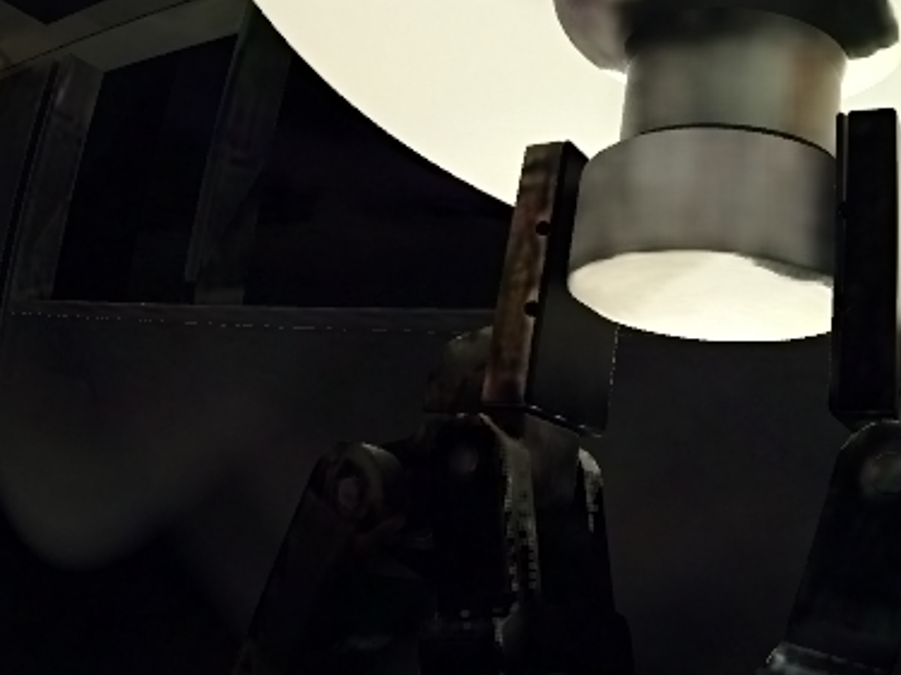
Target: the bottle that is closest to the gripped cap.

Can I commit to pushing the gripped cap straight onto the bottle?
Not yet. Tilt the gripped cap's tail end 6.5 degrees further from the camera, pivoting on its leading end. Then slide it straight on.
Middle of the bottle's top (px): x=727, y=166
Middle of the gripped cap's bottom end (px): x=722, y=196
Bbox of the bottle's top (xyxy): [618, 123, 838, 200]
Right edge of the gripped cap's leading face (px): x=863, y=207
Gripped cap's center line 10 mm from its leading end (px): x=717, y=265
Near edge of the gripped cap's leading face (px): x=727, y=129
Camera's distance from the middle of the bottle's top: 12.0 cm
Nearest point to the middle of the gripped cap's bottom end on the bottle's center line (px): x=725, y=197
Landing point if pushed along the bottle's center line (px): x=724, y=165
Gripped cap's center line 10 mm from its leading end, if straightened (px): x=717, y=267
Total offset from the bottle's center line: 0 mm
